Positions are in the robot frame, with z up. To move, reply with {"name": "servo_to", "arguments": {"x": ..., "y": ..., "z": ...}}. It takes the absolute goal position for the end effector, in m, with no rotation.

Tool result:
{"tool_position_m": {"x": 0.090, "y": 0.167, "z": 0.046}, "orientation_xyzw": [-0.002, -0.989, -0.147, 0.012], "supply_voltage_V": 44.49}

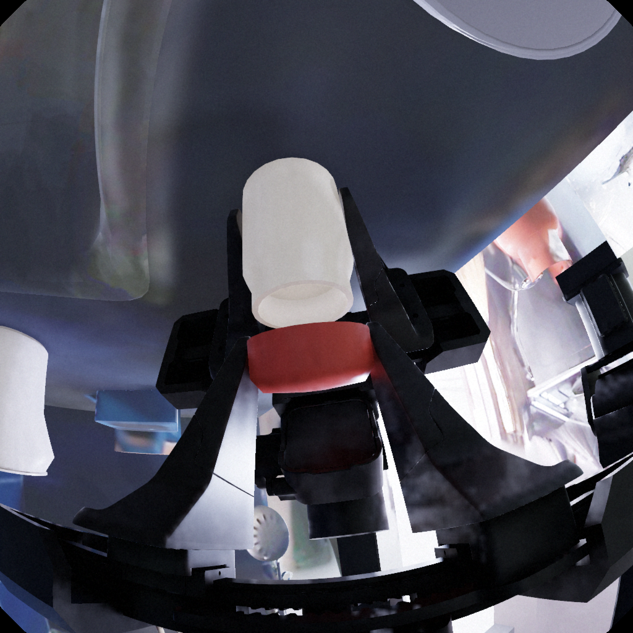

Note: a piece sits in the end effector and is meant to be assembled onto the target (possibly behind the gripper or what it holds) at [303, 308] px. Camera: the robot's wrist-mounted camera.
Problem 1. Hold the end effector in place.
{"name": "servo_to", "arguments": {"x": 0.090, "y": 0.167, "z": 0.046}}
